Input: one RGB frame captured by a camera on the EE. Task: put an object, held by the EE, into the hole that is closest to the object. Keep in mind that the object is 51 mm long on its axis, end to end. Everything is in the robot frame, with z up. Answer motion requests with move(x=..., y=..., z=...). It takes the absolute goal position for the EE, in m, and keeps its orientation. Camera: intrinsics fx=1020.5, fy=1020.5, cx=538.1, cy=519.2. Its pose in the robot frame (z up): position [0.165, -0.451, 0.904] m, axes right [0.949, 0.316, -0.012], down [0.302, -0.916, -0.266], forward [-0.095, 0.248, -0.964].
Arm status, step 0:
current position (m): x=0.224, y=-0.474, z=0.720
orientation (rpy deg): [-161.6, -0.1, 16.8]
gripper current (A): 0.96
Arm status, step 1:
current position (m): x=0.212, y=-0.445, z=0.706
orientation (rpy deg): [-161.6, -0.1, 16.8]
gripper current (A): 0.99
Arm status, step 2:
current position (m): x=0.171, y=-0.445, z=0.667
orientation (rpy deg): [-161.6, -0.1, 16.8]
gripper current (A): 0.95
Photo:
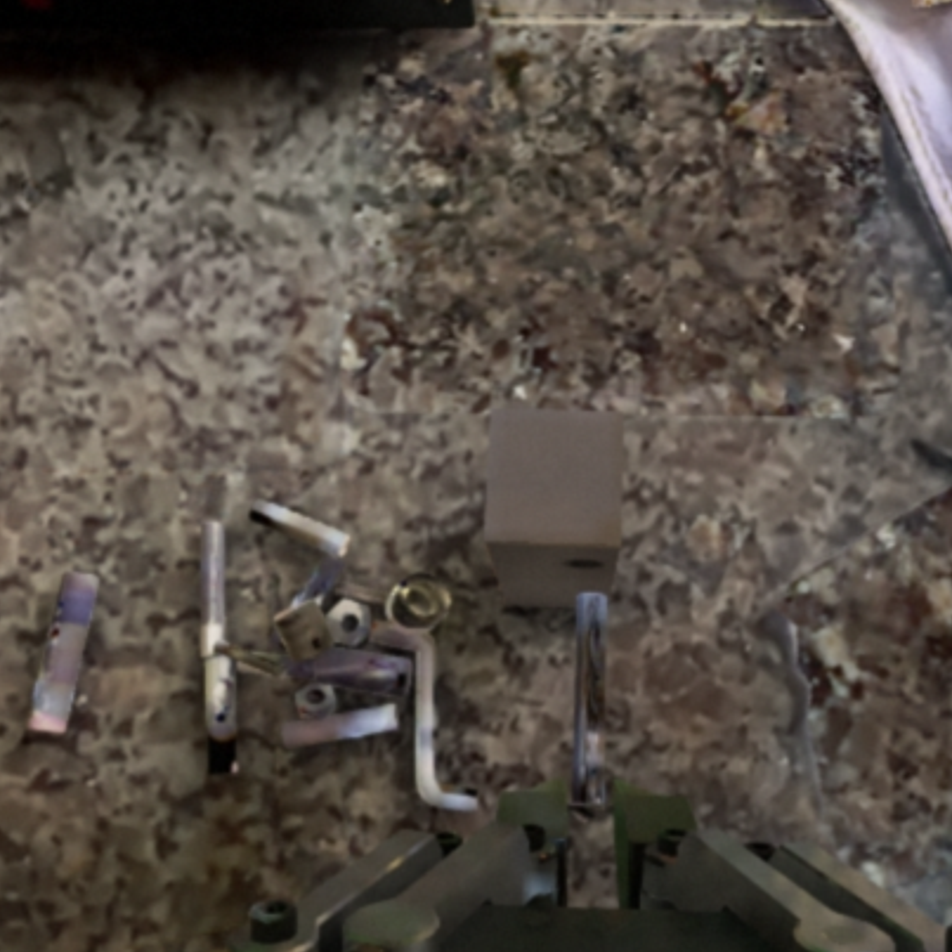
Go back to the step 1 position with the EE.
move(x=0.212, y=-0.445, z=0.706)
